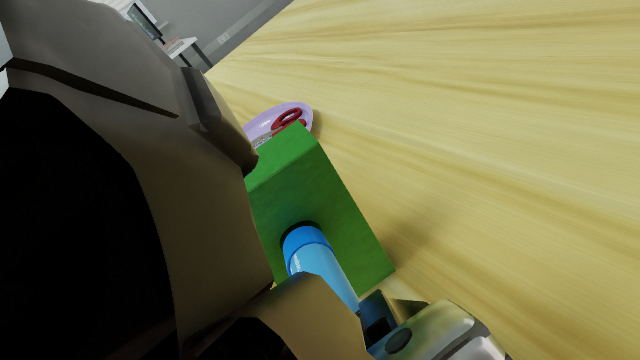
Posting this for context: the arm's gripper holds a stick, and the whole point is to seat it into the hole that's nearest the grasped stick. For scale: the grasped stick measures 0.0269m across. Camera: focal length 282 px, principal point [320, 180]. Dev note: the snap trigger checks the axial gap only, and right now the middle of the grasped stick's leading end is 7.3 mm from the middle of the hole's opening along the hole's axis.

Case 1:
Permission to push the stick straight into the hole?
Not yet. Swing the stick's rear end 18.4° farther from the camera, pivoting on its leading end. Move the stick 0.7 mm farther from the camera. Then push it straight in.
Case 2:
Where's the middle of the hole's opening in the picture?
[301, 238]
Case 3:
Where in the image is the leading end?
[304, 245]
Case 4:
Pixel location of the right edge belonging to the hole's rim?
[321, 228]
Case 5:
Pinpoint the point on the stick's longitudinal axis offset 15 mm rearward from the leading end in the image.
[309, 258]
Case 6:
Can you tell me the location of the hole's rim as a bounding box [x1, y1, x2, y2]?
[279, 220, 322, 255]
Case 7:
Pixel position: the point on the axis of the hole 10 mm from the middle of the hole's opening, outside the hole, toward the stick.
[306, 249]
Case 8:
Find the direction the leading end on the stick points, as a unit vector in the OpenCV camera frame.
[-0.24, -0.25, 0.94]
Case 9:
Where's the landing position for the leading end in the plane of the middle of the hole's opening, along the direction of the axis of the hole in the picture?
[300, 237]
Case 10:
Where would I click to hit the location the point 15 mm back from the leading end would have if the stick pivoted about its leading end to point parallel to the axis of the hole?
[313, 264]
